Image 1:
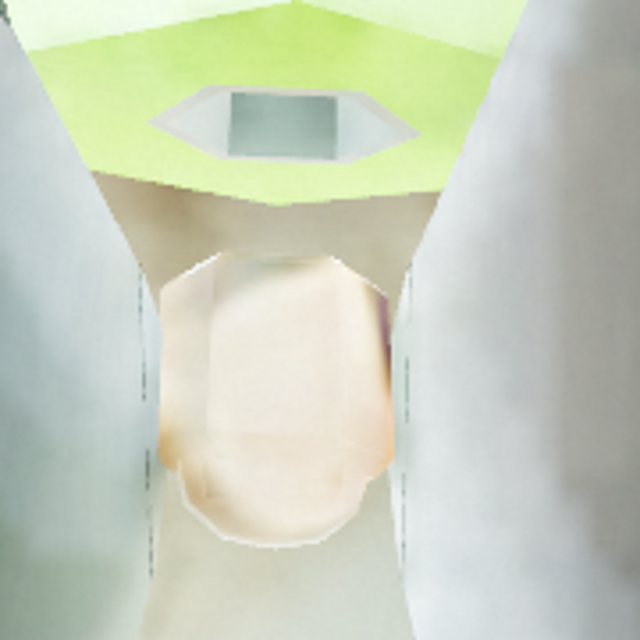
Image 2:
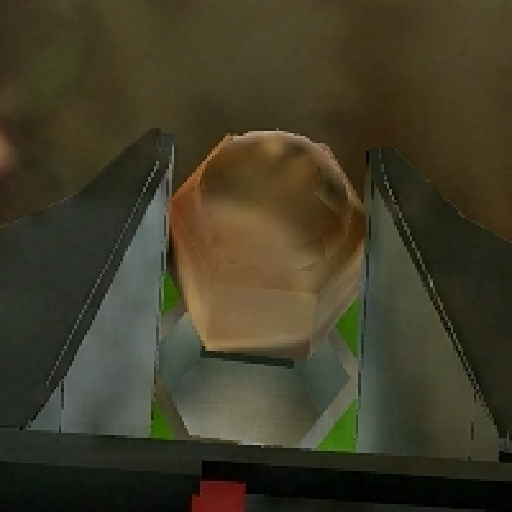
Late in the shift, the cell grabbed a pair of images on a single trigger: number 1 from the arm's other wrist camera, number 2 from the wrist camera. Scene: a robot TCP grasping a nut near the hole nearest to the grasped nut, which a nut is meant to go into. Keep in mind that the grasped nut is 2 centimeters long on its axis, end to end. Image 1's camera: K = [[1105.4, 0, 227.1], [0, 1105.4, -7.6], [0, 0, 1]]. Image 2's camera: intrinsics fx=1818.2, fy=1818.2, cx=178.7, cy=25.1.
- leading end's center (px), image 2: (262, 287)
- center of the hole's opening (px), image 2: (249, 366)
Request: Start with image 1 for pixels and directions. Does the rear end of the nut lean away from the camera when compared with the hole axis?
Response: no
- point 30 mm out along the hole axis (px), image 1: (271, 489)
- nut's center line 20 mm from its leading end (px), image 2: (275, 175)
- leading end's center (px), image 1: (275, 281)
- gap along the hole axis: 13.7 mm
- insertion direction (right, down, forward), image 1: [0.05, -0.91, 0.41]
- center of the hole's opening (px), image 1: (283, 128)
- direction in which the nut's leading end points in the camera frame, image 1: [0.04, -0.85, 0.53]
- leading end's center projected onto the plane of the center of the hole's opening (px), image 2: (252, 368)
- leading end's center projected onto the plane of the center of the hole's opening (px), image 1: (280, 127)
